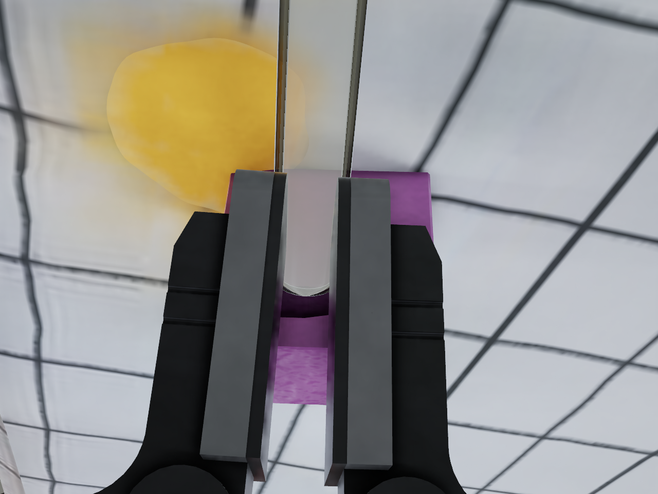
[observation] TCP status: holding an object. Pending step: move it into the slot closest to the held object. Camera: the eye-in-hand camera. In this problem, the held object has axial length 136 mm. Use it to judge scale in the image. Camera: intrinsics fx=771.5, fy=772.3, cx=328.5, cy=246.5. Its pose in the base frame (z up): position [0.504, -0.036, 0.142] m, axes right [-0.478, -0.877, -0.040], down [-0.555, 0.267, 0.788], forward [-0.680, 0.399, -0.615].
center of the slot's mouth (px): (293, 301)
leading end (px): (304, 295)
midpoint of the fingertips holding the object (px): (308, 249)
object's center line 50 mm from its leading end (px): (320, 48)
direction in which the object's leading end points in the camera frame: [-0.06, 0.62, 0.79]
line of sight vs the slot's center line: 34°
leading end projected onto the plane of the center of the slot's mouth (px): (305, 303)
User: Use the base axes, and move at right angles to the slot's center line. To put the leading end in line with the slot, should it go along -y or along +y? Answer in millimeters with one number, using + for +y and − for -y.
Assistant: 1.8
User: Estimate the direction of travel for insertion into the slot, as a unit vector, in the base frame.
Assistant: [-0.88, 0.47, 0.00]
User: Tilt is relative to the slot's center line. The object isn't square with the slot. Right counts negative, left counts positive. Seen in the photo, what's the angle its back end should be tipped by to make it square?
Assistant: 4°
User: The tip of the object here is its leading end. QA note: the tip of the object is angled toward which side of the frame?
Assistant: Left
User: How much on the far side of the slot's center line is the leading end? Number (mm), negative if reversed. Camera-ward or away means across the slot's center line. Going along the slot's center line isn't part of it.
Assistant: -0.6
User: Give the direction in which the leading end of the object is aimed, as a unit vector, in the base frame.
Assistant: [-0.85, 0.53, 0.00]
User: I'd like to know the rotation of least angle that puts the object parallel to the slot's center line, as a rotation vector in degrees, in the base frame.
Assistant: [0, 0, 4]
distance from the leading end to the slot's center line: 2.1 mm
